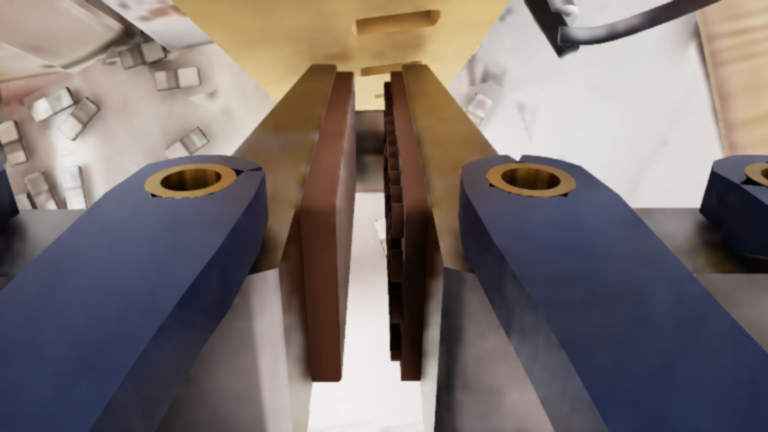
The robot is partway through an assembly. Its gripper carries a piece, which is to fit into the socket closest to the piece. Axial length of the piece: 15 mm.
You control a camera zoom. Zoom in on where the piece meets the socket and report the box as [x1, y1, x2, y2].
[270, 20, 490, 240]
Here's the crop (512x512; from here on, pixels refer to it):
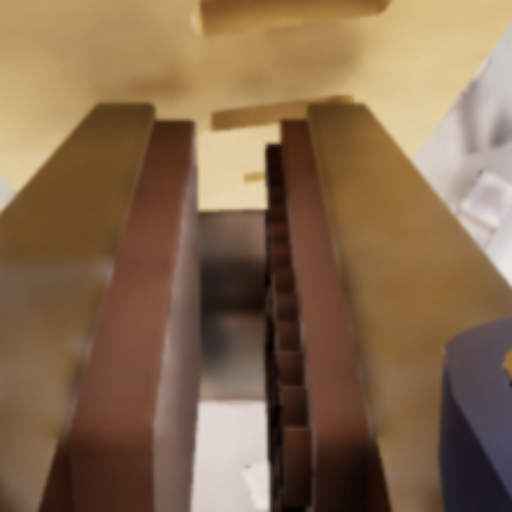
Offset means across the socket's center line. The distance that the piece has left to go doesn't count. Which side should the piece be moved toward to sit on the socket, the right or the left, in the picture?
right
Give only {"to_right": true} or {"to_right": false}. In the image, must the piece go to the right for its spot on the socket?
{"to_right": true}
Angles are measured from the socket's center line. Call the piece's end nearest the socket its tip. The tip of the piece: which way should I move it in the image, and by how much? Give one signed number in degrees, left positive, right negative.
6°
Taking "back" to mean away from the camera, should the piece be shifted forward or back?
back
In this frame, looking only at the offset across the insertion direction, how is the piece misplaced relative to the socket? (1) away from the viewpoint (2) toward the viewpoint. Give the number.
2
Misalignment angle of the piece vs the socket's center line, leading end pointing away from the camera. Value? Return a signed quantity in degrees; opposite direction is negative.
5
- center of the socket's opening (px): (278, 113)
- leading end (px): (228, 211)
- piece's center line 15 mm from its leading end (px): (233, 400)
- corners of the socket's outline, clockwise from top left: (202, 112), (358, 92), (349, 114), (205, 133)
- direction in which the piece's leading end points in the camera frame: [-0.03, -1.00, 0.03]
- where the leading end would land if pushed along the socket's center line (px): (215, 112)
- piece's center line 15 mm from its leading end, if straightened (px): (253, 399)
